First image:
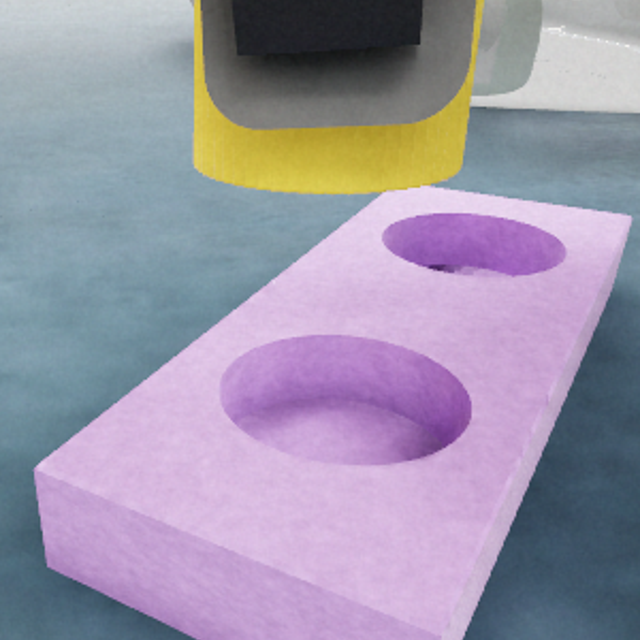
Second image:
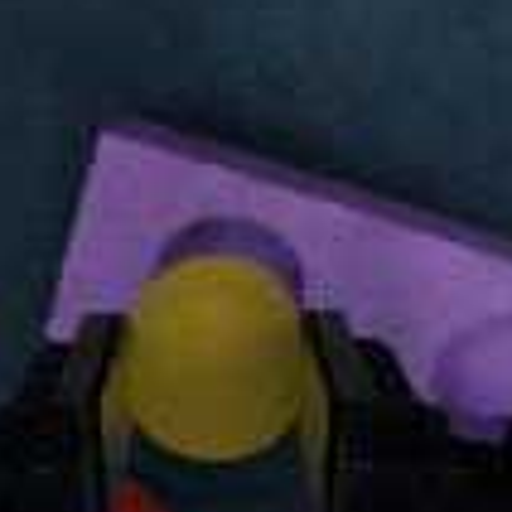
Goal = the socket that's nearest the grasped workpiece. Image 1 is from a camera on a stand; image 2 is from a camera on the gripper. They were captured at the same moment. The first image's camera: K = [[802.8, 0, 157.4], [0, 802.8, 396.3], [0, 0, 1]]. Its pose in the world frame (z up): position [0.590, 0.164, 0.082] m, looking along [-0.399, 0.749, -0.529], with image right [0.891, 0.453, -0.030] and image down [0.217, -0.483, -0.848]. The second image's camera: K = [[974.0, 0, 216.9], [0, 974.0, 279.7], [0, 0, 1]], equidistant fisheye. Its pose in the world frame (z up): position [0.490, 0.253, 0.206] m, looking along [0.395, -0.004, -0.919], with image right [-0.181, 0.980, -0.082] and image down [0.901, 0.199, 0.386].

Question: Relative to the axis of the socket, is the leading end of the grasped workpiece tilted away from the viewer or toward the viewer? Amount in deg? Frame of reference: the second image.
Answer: 2° away
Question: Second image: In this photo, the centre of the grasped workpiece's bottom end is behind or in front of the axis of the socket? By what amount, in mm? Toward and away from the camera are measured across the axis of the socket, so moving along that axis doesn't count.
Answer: 4.6 mm in front
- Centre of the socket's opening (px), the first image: (341, 391)
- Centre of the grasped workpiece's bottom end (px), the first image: (323, 163)
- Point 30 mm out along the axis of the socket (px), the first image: (366, 163)
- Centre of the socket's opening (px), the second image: (227, 291)
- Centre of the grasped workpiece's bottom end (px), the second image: (215, 334)
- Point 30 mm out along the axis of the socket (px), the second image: (214, 359)
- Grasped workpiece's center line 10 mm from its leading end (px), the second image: (214, 360)
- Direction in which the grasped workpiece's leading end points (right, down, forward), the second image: [0.01, -0.37, 0.93]
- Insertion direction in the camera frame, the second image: [0.08, -0.39, 0.92]
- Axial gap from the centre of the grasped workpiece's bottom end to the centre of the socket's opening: 29.7 mm
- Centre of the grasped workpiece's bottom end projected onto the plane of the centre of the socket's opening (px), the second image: (228, 270)
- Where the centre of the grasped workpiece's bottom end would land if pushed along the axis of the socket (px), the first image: (306, 386)
